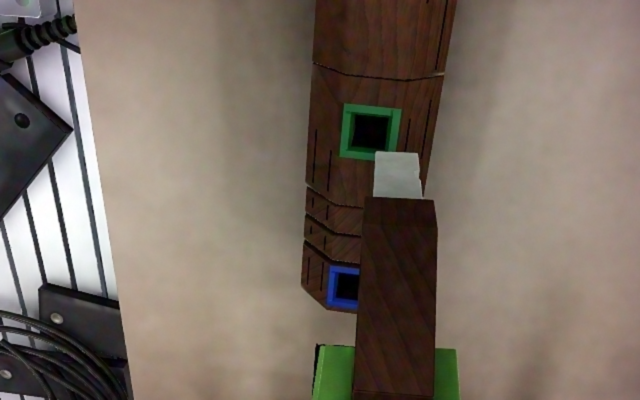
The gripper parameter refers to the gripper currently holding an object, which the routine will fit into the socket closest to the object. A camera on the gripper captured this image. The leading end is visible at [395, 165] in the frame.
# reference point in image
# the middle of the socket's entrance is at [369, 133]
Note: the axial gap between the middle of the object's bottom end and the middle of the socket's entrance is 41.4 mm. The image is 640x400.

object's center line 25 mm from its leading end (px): [396, 209]
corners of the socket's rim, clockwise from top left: [352, 113], [391, 117], [386, 153], [348, 149]
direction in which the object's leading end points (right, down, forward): [0.11, -0.51, 0.85]
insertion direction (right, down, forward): [0.13, -0.44, 0.89]
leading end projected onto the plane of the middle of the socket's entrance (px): [395, 122]
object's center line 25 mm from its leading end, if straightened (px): [394, 202]
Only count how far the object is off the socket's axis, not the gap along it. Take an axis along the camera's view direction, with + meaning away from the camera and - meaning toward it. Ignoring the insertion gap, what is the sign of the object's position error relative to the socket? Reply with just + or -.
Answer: -
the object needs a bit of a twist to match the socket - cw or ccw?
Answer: cw
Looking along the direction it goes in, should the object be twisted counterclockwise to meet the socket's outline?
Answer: No.
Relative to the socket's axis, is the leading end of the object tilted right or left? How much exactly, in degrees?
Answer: 1.1° left
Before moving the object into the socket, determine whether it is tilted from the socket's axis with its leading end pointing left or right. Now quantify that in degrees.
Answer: 1.1° left
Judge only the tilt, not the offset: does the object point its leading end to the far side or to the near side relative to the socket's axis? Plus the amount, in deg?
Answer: 4.7° to the near side
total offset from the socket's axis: 10.5 mm
